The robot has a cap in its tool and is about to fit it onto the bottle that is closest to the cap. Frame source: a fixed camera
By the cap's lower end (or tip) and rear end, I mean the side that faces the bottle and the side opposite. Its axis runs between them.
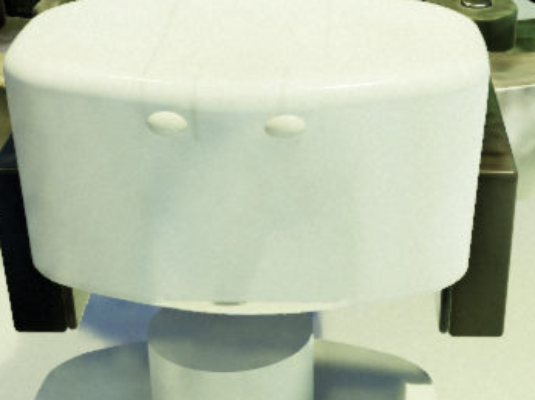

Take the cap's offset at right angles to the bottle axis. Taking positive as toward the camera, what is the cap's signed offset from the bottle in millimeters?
-3 mm
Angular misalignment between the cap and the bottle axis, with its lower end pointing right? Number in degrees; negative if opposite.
-0.3
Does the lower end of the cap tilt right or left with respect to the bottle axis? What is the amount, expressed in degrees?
0.3° left
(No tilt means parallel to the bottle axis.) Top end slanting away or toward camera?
toward
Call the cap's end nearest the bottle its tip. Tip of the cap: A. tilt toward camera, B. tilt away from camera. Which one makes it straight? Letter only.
A
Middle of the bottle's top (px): [230, 325]
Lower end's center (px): [252, 235]
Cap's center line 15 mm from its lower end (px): [248, 108]
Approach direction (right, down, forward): [0.01, 0.90, 0.43]
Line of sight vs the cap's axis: 59.1°
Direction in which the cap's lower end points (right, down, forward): [0.01, 0.88, 0.48]
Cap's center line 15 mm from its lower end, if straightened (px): [248, 105]
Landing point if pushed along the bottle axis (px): [254, 307]
